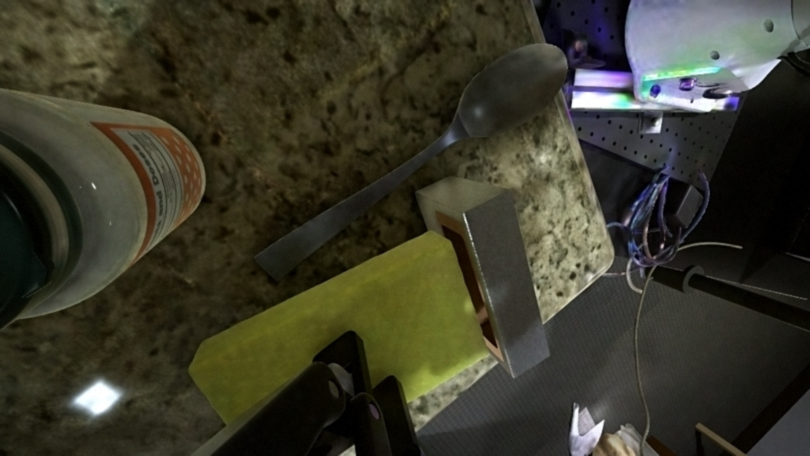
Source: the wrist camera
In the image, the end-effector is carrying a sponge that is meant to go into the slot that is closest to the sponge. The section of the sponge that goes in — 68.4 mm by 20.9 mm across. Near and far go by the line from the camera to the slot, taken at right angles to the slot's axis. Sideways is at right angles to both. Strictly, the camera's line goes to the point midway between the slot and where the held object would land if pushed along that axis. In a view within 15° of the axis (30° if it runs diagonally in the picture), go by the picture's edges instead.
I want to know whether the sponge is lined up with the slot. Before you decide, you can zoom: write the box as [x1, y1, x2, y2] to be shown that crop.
[170, 56, 570, 456]
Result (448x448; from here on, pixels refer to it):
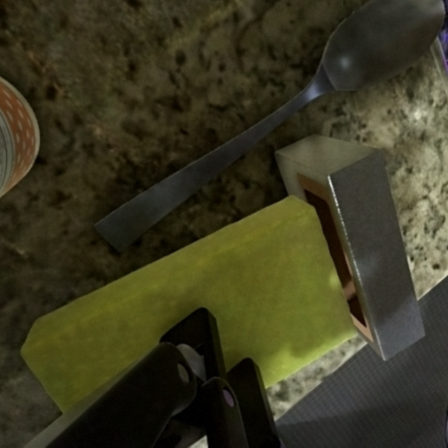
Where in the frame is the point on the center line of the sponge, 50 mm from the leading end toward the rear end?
(227, 319)
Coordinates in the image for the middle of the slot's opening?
(336, 260)
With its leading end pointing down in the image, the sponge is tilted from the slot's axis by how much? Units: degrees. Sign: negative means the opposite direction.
0
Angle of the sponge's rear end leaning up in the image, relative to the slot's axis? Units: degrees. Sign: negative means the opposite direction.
0
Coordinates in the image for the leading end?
(327, 264)
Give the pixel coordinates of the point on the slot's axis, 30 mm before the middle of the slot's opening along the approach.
(279, 291)
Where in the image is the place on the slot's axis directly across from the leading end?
(325, 265)
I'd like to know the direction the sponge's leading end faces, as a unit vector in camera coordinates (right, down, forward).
[0.88, -0.42, 0.21]
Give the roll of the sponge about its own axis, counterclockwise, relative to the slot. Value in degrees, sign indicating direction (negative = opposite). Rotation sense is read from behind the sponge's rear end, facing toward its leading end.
+3
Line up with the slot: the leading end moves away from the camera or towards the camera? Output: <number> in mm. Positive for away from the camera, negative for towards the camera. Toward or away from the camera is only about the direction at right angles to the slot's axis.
+3.9
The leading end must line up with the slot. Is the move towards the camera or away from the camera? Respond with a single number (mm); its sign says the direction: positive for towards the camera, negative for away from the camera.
-3.9
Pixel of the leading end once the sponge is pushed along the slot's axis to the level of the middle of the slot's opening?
(338, 258)
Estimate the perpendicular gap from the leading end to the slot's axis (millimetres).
3.9 mm
